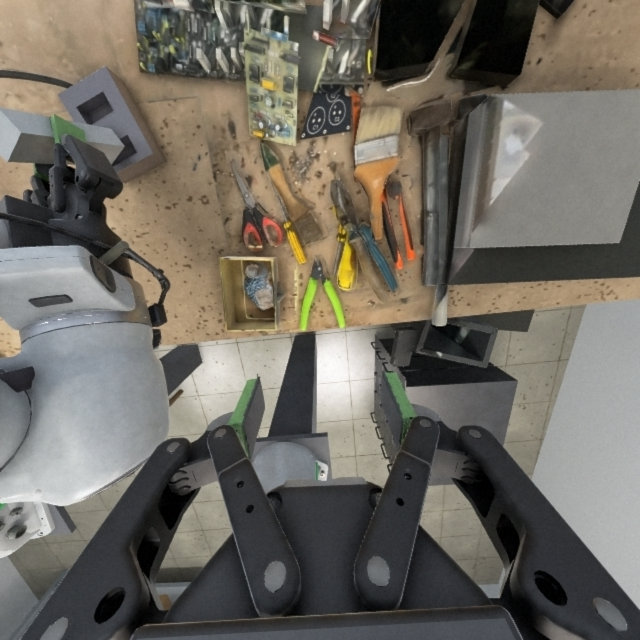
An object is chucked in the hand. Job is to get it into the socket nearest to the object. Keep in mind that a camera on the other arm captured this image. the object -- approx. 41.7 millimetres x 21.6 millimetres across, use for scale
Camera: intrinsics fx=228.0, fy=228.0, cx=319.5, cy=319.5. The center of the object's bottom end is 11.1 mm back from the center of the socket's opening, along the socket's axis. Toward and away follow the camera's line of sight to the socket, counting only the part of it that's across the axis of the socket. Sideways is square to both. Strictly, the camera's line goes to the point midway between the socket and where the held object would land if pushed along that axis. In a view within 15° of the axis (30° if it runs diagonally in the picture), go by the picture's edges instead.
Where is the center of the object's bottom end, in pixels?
[110, 148]
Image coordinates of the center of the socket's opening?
[119, 151]
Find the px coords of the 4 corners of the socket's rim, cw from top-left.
[101, 149], [127, 134], [138, 153], [112, 167]
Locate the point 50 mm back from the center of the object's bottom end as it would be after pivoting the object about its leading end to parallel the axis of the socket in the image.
[71, 129]
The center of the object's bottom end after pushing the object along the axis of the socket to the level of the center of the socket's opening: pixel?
[117, 152]
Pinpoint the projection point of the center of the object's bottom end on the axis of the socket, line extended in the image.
[112, 147]
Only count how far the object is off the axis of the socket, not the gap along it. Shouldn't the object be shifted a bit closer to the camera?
Yes
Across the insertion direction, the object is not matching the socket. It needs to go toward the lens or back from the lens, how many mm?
Toward the lens, 3 mm.
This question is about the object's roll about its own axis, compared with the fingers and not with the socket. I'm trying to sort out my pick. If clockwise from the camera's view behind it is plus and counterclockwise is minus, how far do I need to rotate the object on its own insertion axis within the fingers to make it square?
3°
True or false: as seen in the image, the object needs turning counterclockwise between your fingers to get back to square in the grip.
False
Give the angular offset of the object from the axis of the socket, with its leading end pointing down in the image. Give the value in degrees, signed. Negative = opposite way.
-17
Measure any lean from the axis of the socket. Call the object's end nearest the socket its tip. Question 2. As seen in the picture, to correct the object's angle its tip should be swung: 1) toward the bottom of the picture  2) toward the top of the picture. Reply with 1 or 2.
1
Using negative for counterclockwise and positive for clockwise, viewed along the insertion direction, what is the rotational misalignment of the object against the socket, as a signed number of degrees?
-8°
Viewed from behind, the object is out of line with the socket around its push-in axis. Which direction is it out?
Counterclockwise
